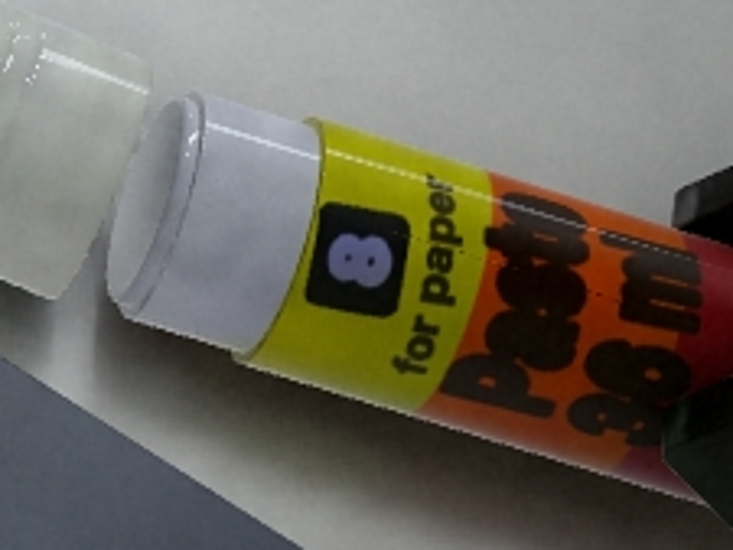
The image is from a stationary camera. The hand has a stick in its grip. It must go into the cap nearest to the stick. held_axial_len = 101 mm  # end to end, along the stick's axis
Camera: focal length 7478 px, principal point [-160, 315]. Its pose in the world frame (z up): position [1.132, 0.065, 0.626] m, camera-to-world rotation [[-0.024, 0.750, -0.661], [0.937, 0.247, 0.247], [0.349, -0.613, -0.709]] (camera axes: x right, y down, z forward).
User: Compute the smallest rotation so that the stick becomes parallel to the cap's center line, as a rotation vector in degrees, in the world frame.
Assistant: [-1, 0, -7]
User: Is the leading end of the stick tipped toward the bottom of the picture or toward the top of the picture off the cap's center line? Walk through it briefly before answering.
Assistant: Leading end at [143, 198]
50 mm back along its center line: [553, 324]
If it were straight, that would be at [545, 367]
The difference has a component of 41.8 px toward the top of the picture
At about 8.81 px/mm, that's 41.8 / 8.81 = 4.7 mm
Its tail end leans asin(4.7 / 50) = 5° that way, so its leading end points toward the bottom of the picture
Final answer: Down
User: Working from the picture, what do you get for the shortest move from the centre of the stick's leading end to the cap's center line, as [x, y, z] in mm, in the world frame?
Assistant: [0.4, -0.1, 0.3]
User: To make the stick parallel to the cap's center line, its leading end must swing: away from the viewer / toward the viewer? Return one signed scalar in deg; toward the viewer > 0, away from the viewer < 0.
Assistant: -4
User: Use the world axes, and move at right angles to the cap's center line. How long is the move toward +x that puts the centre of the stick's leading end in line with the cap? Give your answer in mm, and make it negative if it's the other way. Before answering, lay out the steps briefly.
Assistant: Move toward the bottom of the picture ≈ 0.1 mm, along [0.68, -0.13, -0.72]
Move away from the viewer ≈ -0.5 mm, along [-0.71, 0.13, -0.69]
x: 0.1 × 0.68 + -0.5 × -0.71 = 0.4 mm
Final answer: 0.4
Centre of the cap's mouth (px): [100, 181]
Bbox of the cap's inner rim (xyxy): [51, 72, 150, 290]
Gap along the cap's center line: 5.3 mm
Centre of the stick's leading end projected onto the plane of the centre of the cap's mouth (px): [100, 180]
